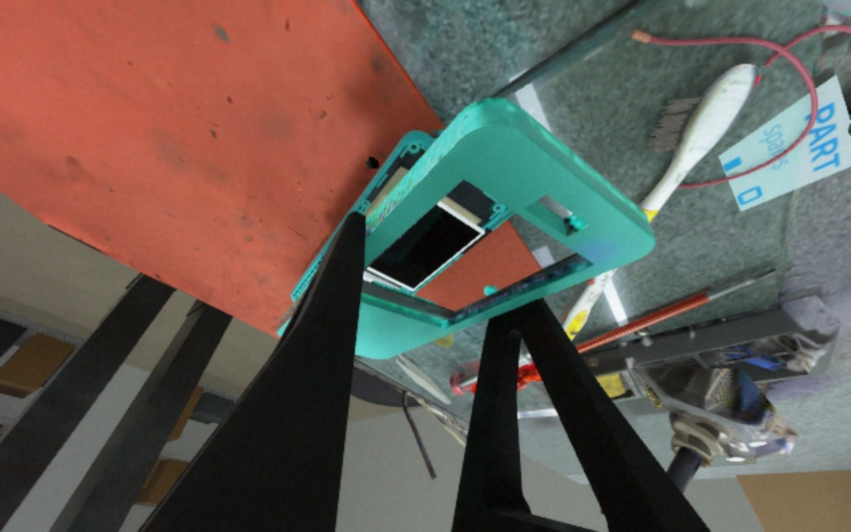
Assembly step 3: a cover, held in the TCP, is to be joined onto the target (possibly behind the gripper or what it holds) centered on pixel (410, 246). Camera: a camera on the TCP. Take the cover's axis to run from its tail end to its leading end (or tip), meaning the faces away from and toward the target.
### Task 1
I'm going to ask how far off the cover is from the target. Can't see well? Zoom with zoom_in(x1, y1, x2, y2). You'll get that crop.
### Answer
zoom_in(210, 0, 710, 500)
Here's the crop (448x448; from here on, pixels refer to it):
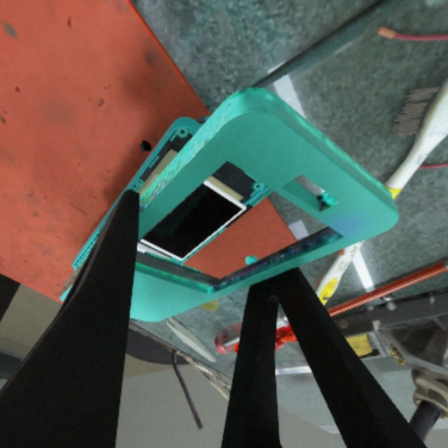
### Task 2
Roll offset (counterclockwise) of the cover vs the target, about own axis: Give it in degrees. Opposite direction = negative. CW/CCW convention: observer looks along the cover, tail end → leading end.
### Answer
1.5
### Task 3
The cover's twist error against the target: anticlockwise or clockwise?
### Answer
The twist error is anticlockwise.
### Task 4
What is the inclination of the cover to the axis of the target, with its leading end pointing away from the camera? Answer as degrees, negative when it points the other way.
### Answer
-10.7
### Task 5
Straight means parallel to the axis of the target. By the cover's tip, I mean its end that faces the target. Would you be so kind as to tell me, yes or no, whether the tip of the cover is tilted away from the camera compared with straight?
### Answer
No
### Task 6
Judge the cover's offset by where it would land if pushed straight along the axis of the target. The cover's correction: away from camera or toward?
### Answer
Away from the camera.
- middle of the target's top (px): (179, 221)
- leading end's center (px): (172, 254)
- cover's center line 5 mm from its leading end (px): (170, 266)
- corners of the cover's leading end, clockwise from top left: (224, 86), (376, 201), (155, 306), (62, 282)
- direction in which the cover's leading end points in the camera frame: [0.06, -0.85, 0.52]
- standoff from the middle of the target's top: 37 mm
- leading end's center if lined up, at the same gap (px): (172, 283)
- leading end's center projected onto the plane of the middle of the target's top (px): (180, 190)
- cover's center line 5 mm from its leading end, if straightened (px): (170, 265)
